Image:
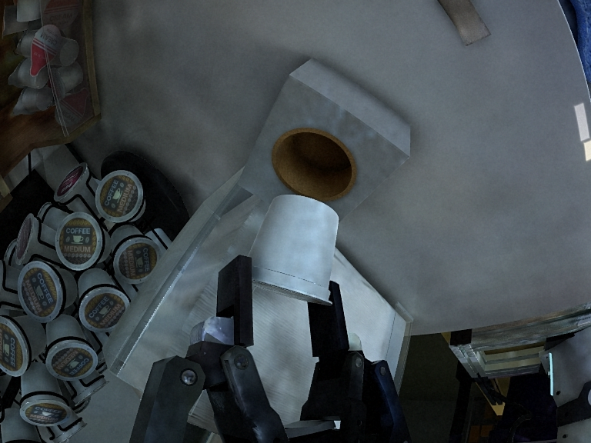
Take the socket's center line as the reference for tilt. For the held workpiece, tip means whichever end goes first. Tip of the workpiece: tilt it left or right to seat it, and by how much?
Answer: Right by 9°

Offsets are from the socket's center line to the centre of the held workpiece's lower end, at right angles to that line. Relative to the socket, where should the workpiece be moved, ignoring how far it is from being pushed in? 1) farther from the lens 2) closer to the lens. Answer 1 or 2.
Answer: 2

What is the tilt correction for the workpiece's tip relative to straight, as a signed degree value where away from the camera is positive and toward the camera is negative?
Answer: +20°

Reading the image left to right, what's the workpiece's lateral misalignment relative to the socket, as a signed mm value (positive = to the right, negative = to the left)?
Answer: +6.9 mm
